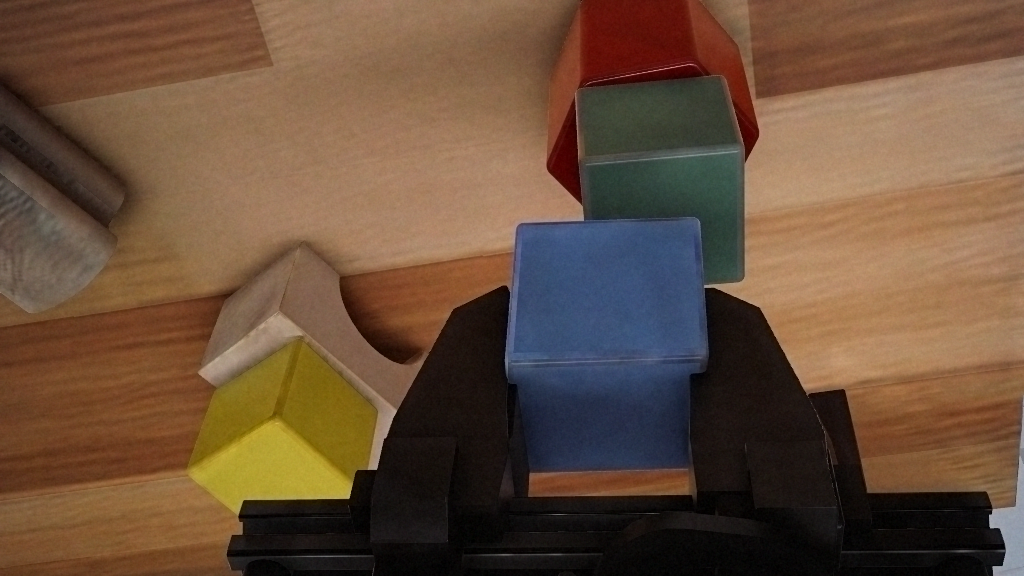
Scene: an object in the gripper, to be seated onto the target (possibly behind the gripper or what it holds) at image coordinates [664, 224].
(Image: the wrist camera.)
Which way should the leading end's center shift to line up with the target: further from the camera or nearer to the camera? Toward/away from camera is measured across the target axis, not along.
further

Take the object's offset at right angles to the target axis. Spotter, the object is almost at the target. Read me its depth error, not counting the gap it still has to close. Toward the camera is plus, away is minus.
+3.3 mm

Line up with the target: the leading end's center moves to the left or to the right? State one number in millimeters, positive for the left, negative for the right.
-11.0

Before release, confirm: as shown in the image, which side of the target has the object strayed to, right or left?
Left

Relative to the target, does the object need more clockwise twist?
No.

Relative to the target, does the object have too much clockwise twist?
Yes.

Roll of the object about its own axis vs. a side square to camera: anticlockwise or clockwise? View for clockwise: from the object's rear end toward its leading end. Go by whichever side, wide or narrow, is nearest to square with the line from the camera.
clockwise

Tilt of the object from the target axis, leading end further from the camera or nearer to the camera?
nearer

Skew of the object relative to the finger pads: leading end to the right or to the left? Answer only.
left

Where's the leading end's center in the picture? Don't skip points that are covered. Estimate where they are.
[605, 279]

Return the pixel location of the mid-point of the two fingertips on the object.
[605, 341]

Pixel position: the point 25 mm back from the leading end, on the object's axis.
[615, 398]

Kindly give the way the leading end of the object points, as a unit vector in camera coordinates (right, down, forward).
[0.00, -0.73, 0.68]

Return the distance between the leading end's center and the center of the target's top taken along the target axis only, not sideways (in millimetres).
19.7 mm

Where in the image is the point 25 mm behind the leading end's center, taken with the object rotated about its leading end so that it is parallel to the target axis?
[613, 375]
